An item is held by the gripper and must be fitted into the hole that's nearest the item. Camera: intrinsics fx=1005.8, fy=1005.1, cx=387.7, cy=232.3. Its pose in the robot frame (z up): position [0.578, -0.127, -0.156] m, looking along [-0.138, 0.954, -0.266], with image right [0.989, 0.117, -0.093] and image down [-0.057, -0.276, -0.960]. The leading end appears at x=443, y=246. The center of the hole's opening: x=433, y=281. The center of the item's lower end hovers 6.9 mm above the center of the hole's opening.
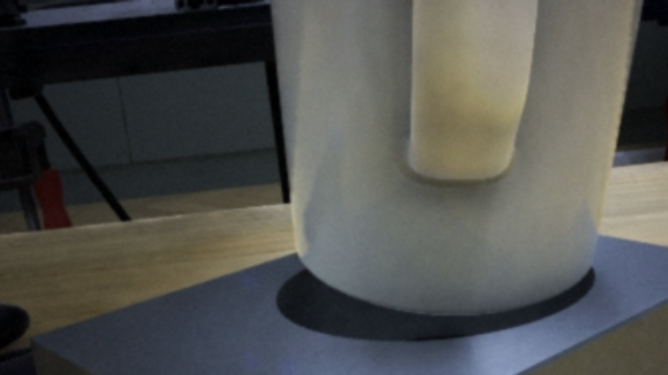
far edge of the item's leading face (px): x=440, y=190
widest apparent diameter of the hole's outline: 318 px
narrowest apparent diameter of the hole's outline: 102 px
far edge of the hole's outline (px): x=431, y=237
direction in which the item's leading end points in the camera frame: [-0.01, 0.91, 0.42]
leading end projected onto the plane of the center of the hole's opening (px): x=446, y=275
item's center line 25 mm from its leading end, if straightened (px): x=435, y=140

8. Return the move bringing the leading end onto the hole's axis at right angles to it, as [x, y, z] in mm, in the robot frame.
[-2.6, -3.8, 0.0]

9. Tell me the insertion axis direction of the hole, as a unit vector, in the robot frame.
[0.00, 0.00, -1.00]

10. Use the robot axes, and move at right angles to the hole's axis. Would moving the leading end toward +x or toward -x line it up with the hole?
-x

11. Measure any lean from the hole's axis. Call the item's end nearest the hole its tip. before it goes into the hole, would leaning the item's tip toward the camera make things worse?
no

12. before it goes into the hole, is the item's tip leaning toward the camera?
no

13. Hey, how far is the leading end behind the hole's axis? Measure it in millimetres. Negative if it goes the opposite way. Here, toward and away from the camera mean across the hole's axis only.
4

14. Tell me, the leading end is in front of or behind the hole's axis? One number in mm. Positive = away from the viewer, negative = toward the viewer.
4

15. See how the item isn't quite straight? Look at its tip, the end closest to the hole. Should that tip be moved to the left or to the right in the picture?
Right

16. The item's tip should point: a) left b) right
b

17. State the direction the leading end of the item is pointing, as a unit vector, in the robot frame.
[-0.13, 0.15, -0.98]
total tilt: 11°
